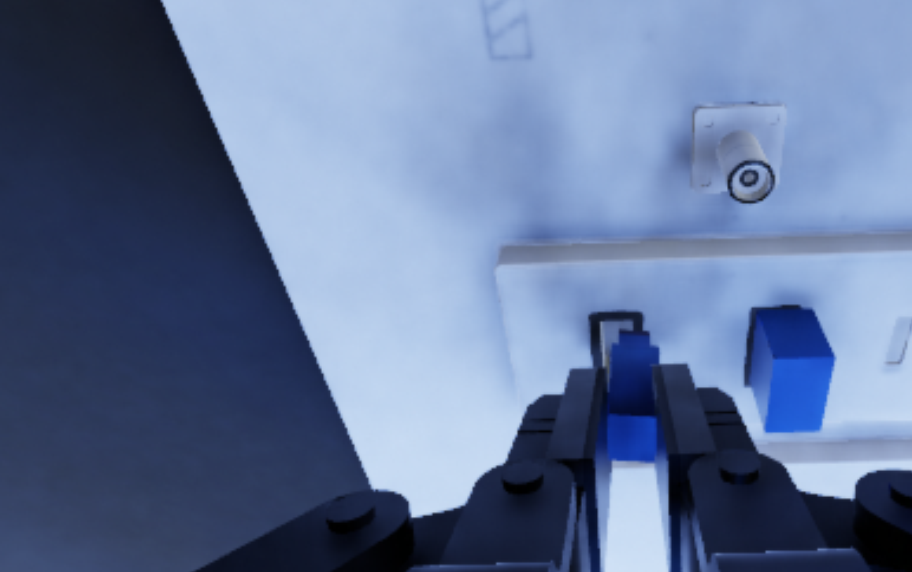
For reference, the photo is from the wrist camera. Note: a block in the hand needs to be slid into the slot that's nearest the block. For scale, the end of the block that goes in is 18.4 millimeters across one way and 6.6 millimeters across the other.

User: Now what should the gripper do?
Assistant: Swing the block's back end 13 degrees away from the camera, pivoting on its leading end. Twist it 6 degrees counterclockwise, as seen from its back end. Move the block 2.9 mm left and 2.0 mm away from the camera. Then push it straight in.
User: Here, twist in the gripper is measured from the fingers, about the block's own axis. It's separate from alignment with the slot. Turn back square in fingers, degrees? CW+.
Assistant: -6°
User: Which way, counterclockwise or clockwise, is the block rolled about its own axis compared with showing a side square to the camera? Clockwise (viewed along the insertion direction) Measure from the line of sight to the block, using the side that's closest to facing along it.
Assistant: Clockwise
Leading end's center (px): (631, 368)
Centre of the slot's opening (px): (618, 354)
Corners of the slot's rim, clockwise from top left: (599, 320), (633, 319), (635, 384), (604, 385)
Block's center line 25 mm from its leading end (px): (631, 435)
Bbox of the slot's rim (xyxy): [599, 319, 635, 385]
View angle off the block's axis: 29 degrees
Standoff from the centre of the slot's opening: 7.1 mm
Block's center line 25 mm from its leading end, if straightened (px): (632, 459)
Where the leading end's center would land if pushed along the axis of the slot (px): (630, 347)
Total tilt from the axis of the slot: 13 degrees
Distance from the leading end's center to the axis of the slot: 3.5 mm
